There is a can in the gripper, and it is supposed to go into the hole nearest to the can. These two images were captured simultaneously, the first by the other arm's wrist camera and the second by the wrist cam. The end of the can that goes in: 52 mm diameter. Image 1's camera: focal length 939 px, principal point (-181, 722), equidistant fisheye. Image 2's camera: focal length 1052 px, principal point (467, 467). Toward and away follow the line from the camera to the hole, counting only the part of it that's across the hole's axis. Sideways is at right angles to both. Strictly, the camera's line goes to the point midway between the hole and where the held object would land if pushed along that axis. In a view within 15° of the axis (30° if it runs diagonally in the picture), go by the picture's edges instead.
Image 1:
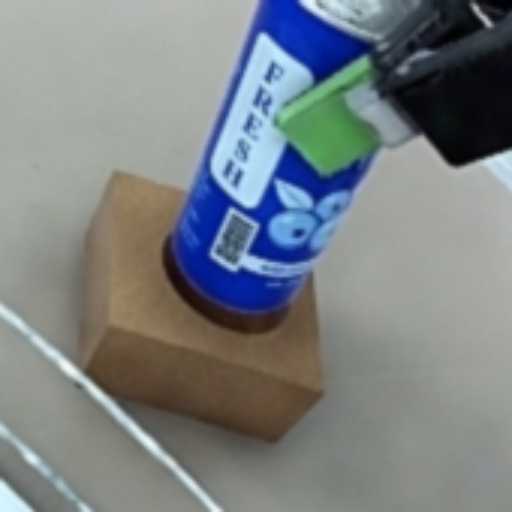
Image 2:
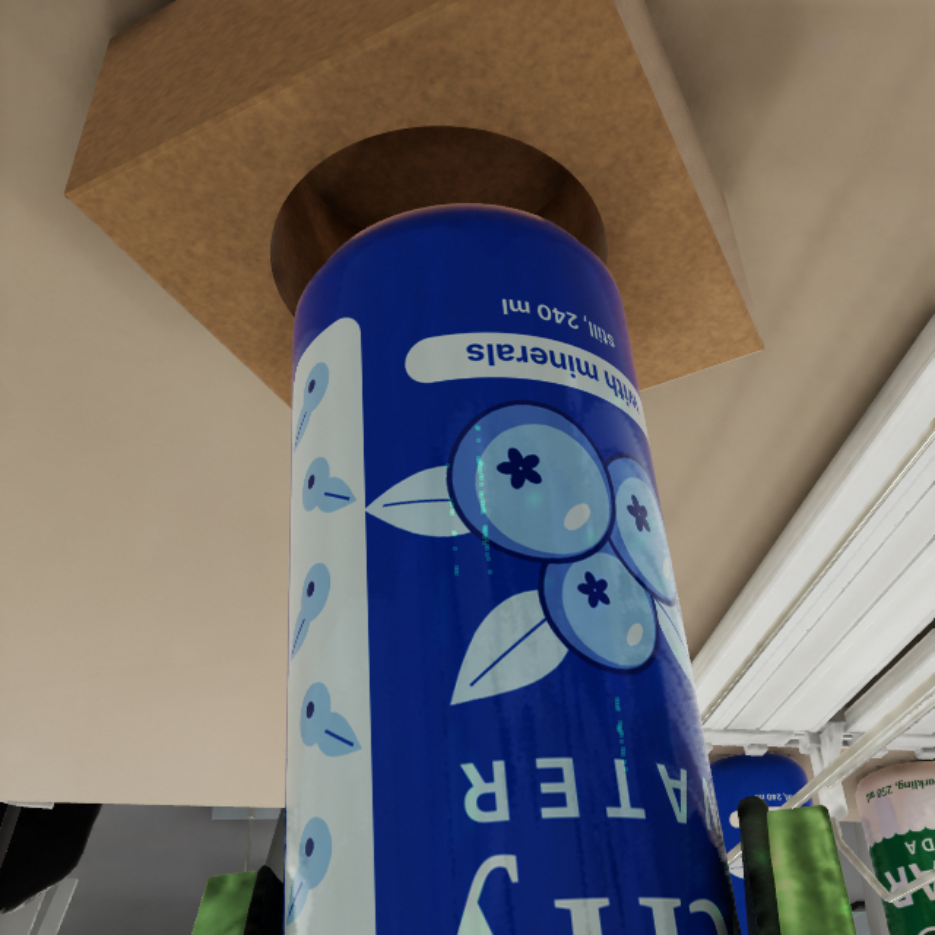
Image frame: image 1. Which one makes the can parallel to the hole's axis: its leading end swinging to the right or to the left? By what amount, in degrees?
left, 5.4°

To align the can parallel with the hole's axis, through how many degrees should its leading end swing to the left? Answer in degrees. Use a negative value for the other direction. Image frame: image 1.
5.4

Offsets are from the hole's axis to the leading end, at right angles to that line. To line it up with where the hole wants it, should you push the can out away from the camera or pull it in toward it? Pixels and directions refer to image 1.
Push out
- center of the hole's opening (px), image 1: (227, 276)
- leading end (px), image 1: (233, 266)
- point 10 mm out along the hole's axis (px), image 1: (237, 260)
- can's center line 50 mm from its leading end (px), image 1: (276, 176)
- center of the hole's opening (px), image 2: (439, 267)
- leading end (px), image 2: (456, 305)
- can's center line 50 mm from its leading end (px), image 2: (480, 589)
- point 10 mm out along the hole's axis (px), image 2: (440, 311)
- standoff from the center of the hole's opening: 8.4 mm
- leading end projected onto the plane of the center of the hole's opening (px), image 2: (455, 268)
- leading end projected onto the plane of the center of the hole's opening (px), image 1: (224, 279)

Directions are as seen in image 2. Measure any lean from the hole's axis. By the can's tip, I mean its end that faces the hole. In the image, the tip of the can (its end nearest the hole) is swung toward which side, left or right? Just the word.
left

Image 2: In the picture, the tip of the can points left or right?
left

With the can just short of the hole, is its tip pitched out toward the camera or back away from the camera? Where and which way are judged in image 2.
Out toward the camera

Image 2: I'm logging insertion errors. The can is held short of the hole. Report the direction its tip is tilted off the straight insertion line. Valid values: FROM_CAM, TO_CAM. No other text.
TO_CAM
